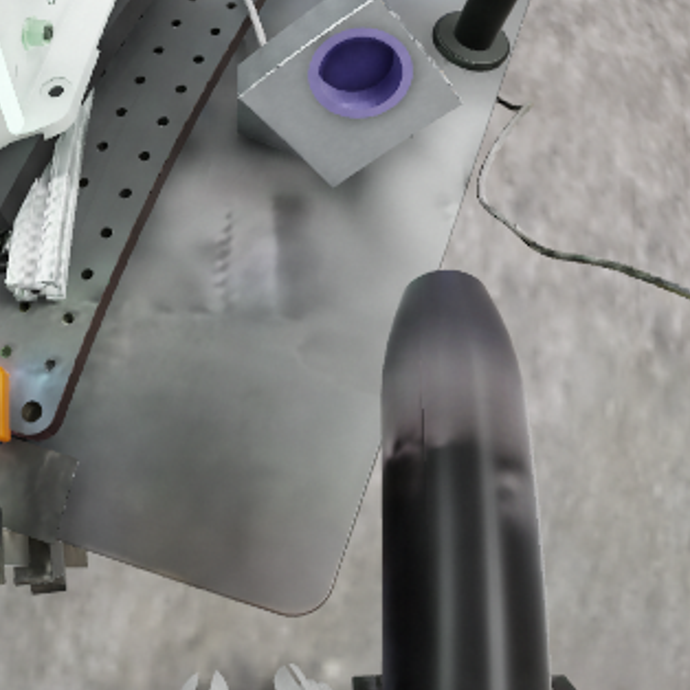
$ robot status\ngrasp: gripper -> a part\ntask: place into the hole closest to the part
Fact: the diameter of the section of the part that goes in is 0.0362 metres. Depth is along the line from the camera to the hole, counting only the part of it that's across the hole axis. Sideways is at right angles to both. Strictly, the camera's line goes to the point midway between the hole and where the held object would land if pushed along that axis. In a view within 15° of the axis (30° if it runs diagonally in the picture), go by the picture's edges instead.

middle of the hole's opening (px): (360, 73)
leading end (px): (444, 294)
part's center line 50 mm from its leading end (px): (455, 441)
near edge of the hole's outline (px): (346, 39)

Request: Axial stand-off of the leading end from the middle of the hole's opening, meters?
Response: Unclear from this far: roughly 0.1310 to 0.1650 m. A closer look would settle it.
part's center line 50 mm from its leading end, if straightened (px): (485, 420)
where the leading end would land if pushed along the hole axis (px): (370, 96)

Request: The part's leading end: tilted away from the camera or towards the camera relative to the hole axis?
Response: towards

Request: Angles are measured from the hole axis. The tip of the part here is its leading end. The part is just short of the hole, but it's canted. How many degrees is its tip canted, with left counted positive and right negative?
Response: -10°

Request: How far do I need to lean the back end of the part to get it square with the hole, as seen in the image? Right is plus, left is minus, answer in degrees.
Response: 10°

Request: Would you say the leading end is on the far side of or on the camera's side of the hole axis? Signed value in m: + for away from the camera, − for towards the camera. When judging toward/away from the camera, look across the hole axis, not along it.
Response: 0.0127
